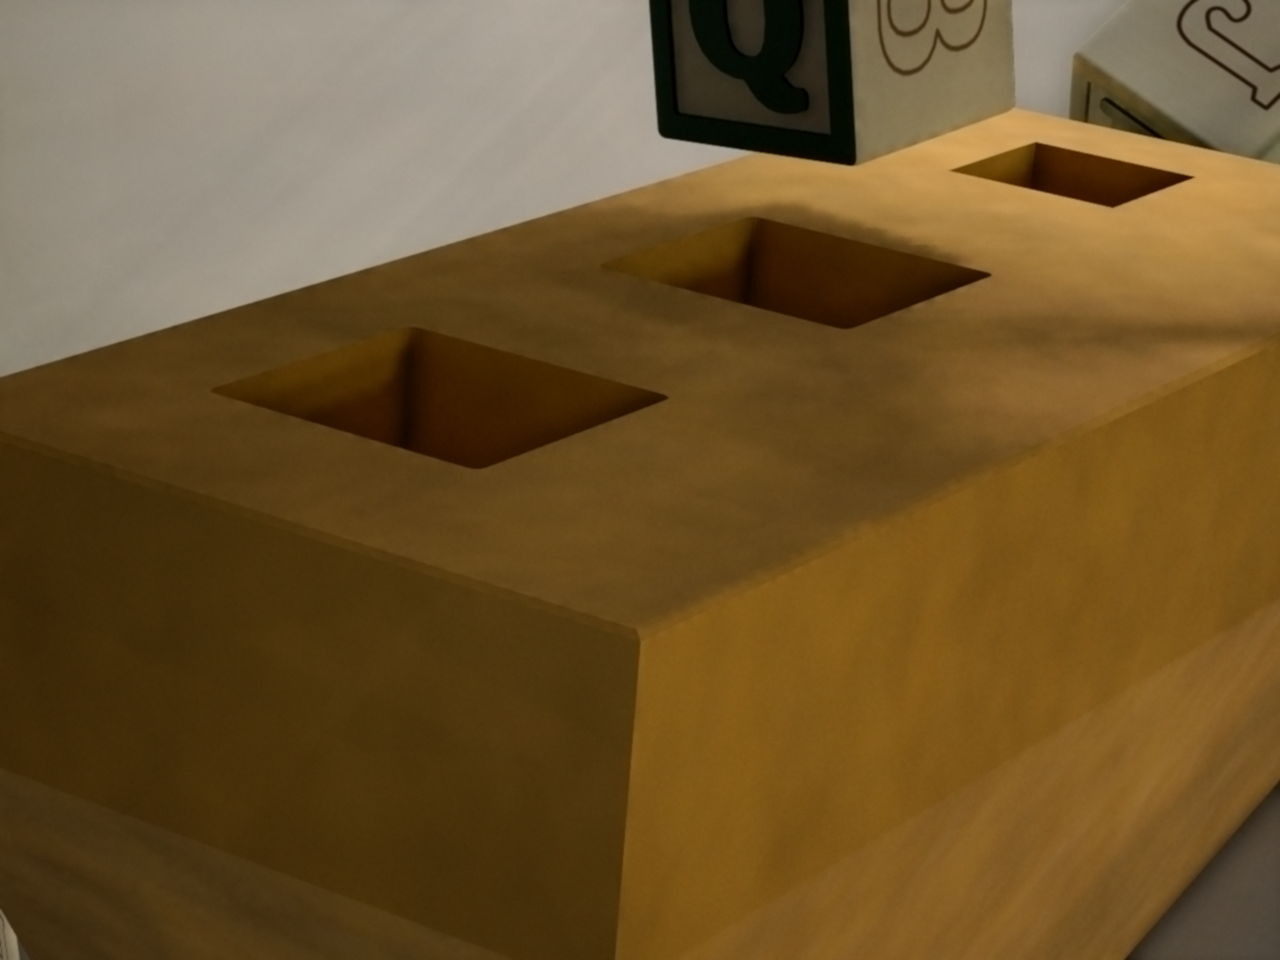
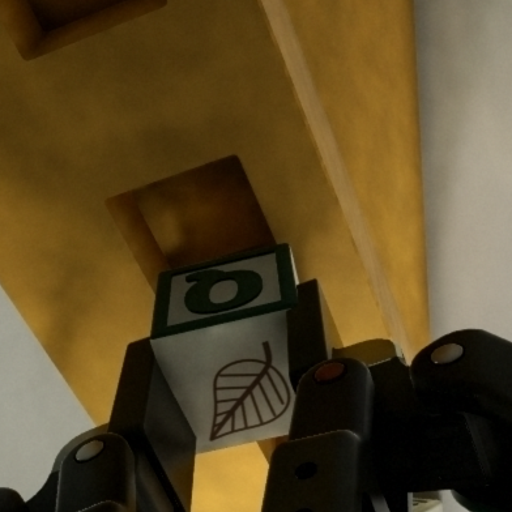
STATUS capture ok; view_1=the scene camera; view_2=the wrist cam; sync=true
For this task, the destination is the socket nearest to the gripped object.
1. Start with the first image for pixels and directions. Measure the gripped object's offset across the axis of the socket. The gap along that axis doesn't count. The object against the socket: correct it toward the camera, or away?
toward the camera
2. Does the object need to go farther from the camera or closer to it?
Closer to the camera, by 15 mm.
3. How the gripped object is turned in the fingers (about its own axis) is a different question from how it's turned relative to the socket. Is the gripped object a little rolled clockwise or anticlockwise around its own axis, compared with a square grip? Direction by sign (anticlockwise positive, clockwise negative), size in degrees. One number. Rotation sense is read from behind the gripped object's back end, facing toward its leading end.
-8
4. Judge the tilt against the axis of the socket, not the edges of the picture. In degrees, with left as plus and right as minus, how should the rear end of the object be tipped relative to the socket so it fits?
-8°
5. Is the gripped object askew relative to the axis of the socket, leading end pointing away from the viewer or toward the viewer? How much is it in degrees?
1° away
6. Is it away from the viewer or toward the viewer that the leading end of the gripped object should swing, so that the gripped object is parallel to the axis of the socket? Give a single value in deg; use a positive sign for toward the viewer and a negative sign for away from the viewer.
1
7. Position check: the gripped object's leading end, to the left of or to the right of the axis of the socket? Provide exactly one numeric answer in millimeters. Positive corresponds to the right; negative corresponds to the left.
3
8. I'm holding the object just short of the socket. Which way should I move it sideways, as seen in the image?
Left.
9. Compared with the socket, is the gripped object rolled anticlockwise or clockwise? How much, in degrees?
8° clockwise
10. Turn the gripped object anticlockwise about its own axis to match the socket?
Yes
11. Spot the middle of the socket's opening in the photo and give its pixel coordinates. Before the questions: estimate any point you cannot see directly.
(796, 270)
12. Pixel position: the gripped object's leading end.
(837, 125)
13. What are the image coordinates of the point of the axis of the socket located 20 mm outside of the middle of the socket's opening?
(812, 98)
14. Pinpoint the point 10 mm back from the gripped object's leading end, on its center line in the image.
(832, 41)
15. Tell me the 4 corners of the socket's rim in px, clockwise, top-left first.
(593, 266), (751, 215), (995, 274), (847, 330)
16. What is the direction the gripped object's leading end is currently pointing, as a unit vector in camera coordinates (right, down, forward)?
[0.07, 0.94, 0.32]
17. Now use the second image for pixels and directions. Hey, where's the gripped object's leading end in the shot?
(238, 313)
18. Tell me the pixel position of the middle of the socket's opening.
(198, 237)
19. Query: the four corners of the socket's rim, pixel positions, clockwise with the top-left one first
(101, 200), (236, 153), (289, 272), (164, 311)
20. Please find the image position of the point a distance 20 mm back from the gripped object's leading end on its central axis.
(240, 358)
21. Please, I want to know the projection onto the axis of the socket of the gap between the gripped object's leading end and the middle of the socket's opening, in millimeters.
14
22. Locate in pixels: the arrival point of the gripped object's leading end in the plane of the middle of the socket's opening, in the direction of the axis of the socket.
(242, 280)
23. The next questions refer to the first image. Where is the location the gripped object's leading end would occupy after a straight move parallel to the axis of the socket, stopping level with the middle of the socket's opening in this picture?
(826, 238)
